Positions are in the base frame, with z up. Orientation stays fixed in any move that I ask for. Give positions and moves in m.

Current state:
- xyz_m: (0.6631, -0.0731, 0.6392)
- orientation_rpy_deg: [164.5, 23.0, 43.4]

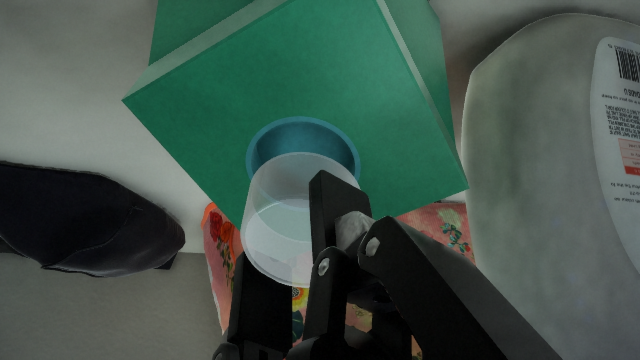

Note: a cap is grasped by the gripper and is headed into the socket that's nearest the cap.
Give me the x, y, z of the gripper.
(0.6631, -0.0731, 0.6392)
